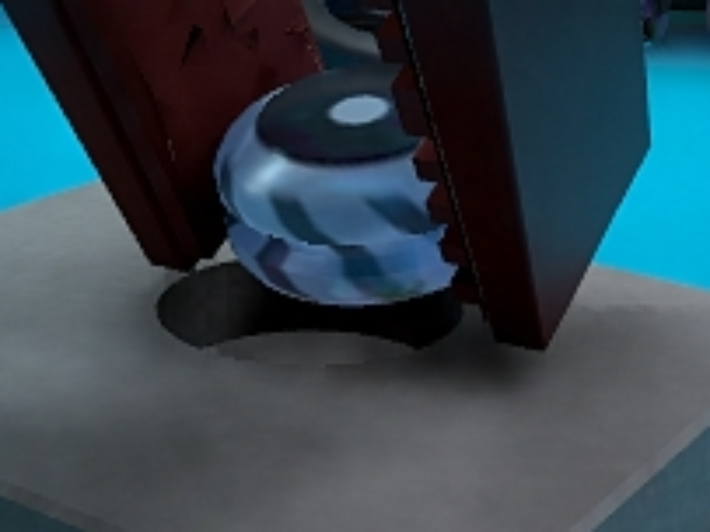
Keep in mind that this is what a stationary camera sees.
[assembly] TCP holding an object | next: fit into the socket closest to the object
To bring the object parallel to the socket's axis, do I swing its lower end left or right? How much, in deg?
Left, 8°
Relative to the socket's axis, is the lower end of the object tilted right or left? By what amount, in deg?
Right, 8°
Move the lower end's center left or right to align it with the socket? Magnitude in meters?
Left, 0.0052 m
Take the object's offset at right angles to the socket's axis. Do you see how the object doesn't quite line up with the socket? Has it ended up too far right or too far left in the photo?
It's ended up too far right.
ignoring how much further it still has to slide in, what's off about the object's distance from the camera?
it's too far
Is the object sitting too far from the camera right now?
Yes
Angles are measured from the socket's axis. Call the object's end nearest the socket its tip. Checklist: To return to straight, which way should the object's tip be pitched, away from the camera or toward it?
The tip should be pitched 13° toward the camera.
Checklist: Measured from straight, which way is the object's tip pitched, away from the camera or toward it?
The tip is pitched 13° away from the camera.
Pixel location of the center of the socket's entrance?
(310, 303)
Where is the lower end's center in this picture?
(378, 245)
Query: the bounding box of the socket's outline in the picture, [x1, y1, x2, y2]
[156, 252, 463, 365]
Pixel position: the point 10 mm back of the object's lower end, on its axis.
(362, 132)
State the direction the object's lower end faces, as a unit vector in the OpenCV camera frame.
[0.10, 0.82, 0.57]
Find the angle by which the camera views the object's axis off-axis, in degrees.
58°
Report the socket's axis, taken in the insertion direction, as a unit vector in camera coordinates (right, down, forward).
[-0.03, 0.93, 0.36]
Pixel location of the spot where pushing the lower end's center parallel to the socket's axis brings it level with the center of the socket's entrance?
(377, 297)
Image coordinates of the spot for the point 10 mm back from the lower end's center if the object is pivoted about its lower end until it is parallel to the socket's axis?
(380, 120)
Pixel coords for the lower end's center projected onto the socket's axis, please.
(310, 251)
